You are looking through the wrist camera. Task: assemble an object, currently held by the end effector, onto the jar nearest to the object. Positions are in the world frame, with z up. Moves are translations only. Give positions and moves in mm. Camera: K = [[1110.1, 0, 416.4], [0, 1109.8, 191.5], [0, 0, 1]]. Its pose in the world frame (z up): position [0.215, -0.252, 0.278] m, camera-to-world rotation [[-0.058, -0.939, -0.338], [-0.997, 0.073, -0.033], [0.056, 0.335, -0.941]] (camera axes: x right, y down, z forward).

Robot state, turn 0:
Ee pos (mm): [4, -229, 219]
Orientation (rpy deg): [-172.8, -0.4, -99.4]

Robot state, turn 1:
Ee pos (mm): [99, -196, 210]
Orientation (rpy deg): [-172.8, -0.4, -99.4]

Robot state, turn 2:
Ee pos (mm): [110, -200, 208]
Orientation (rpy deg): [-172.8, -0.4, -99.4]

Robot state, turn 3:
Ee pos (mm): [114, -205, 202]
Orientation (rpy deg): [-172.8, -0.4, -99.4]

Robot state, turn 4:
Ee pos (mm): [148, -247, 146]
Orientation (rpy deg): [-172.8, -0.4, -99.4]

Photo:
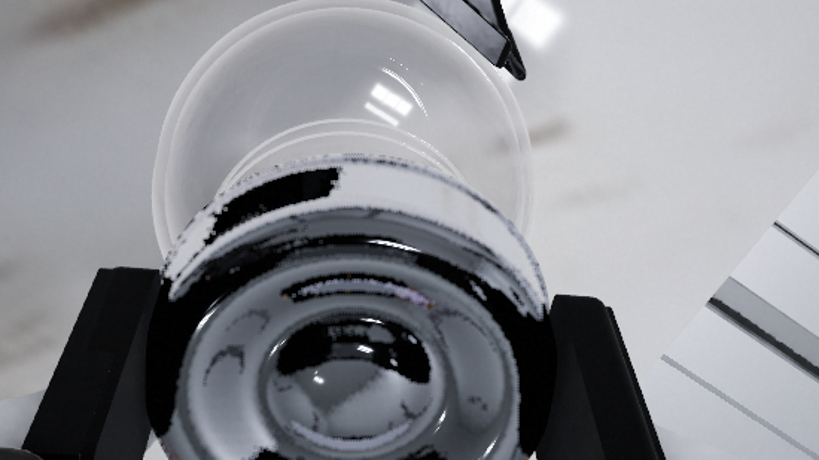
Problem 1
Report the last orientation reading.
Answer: [-172.8, -0.4, -99.4]
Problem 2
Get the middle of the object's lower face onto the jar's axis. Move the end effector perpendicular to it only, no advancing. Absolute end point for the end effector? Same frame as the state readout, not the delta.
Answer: [140, -245, 146]
